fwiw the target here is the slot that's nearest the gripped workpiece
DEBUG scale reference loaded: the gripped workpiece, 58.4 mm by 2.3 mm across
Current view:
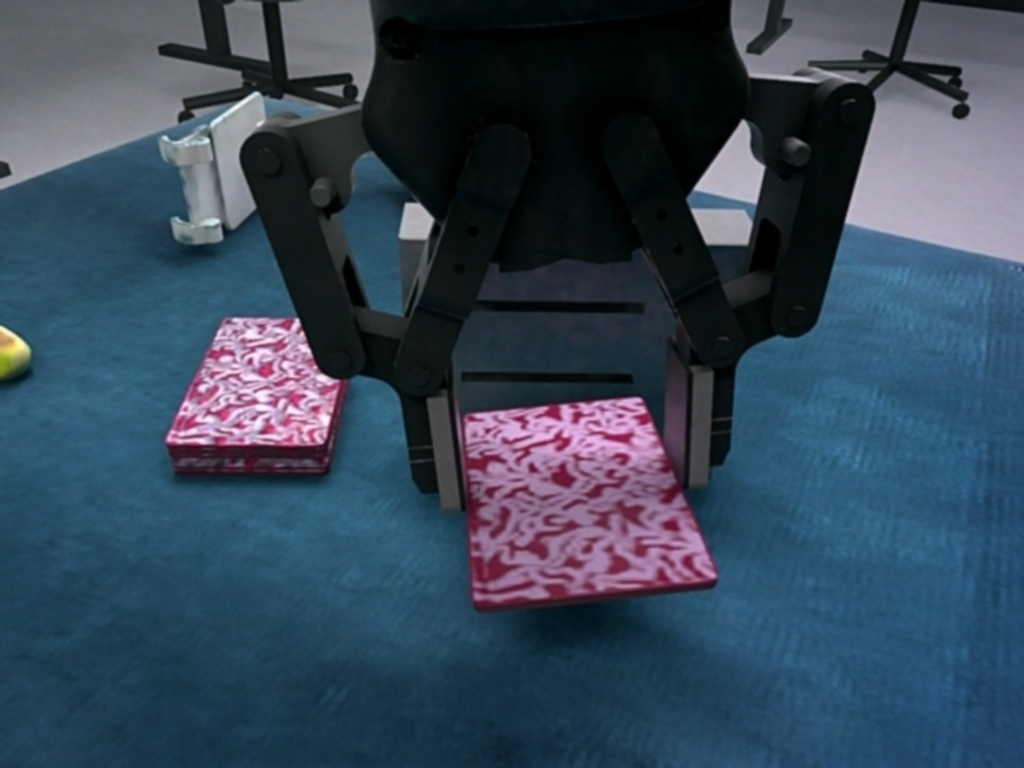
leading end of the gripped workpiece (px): (552, 408)

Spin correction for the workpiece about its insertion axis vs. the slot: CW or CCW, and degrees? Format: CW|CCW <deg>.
CW 5

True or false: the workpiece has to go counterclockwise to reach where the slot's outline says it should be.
False.
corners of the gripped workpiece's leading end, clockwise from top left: (464, 413), (639, 396), (639, 402), (465, 420)
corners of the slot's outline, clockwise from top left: (461, 371), (635, 373), (634, 383), (461, 381)

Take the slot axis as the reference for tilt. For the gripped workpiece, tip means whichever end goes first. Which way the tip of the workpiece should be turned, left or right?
It should be turned to the right.
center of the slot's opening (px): (548, 377)
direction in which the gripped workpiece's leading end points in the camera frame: [-0.07, -0.47, 0.88]
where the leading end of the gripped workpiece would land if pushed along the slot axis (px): (548, 370)

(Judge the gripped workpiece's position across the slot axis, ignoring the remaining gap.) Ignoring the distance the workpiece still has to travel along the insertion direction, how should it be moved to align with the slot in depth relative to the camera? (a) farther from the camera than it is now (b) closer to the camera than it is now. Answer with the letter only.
a

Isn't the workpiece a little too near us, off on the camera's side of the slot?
Yes

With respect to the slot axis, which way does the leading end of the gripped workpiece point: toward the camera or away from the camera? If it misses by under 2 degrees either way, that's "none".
away
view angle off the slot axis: 36 degrees
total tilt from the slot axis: 8 degrees
